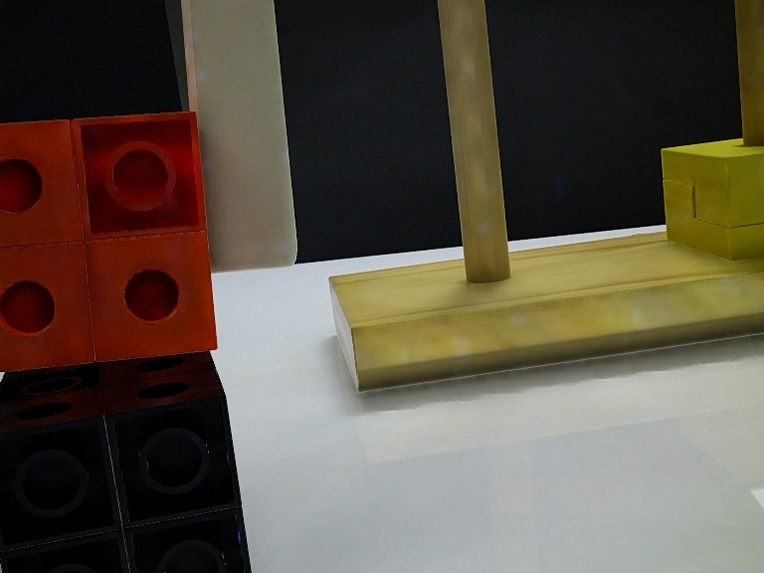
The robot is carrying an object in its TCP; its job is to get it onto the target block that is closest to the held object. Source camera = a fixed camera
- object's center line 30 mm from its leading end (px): (86, 177)

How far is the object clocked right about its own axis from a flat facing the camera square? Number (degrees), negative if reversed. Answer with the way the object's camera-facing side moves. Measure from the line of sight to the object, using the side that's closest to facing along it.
-3.0

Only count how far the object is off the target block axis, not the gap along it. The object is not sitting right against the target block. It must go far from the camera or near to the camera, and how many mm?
Near to the camera, by 3 mm.

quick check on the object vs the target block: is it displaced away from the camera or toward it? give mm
away from the camera, 3 mm
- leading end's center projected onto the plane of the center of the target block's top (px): (107, 369)
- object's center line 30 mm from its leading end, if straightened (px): (76, 178)
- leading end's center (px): (103, 342)

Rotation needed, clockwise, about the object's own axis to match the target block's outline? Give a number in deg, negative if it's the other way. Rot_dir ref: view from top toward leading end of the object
-0.9

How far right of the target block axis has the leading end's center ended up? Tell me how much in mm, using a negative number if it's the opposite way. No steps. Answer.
0

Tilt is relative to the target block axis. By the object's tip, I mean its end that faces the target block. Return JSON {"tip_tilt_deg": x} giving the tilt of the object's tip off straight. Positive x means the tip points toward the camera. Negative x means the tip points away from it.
{"tip_tilt_deg": 5.2}

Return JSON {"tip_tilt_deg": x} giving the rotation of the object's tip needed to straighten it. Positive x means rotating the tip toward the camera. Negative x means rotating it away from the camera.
{"tip_tilt_deg": -5.2}

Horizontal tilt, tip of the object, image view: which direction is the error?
Left

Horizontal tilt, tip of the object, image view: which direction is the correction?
Right
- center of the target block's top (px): (105, 373)
